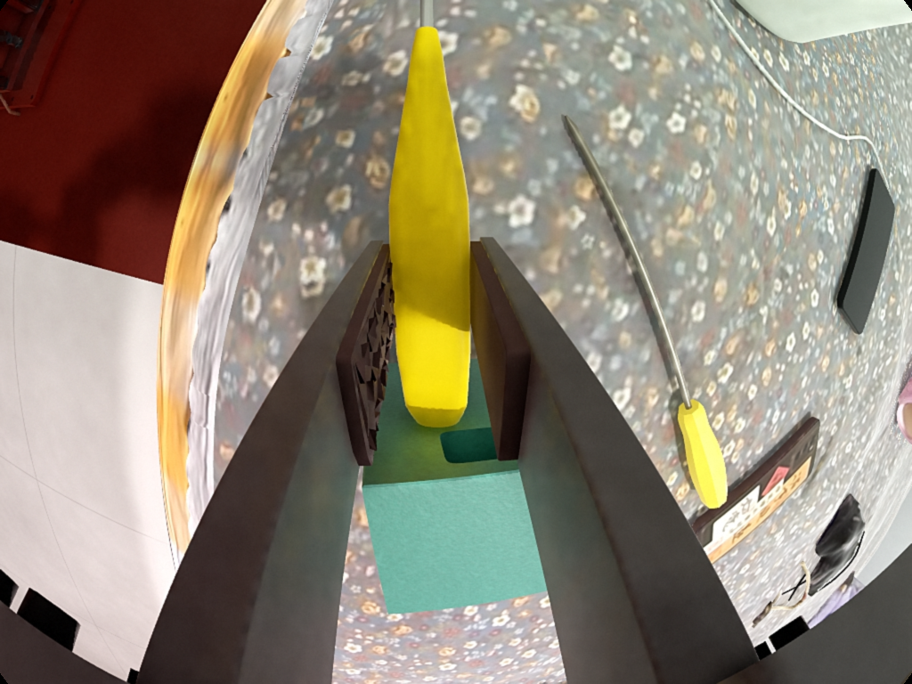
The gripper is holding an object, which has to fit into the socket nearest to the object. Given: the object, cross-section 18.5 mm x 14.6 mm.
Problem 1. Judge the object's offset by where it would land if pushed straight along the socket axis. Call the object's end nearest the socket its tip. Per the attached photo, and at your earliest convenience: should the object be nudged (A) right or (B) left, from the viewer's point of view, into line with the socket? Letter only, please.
A
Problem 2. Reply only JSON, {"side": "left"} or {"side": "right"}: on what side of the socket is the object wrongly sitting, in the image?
{"side": "left"}
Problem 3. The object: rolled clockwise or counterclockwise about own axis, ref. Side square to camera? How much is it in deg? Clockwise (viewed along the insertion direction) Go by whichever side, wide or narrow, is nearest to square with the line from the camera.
Clockwise, 5°
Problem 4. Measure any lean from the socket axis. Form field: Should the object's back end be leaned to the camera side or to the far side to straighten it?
The back end should be leaned 11° to the far side.
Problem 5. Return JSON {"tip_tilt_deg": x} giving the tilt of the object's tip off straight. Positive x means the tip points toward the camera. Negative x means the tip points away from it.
{"tip_tilt_deg": -11}
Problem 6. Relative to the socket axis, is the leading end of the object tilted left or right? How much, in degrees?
0°
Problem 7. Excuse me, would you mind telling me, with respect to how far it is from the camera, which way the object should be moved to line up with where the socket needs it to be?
Nearer the camera
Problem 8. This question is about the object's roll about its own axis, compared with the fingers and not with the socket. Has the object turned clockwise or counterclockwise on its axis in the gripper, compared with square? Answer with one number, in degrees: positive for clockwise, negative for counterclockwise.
5
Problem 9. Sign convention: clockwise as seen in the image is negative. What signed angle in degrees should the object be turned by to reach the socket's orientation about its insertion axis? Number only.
11
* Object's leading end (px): (437, 416)
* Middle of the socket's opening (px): (481, 443)
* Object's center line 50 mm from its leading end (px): (431, 242)
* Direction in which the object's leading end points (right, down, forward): [0.01, 0.89, 0.45]
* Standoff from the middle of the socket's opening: 2 mm
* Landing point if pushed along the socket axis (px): (438, 421)
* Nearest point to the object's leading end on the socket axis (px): (481, 437)
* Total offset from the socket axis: 17 mm
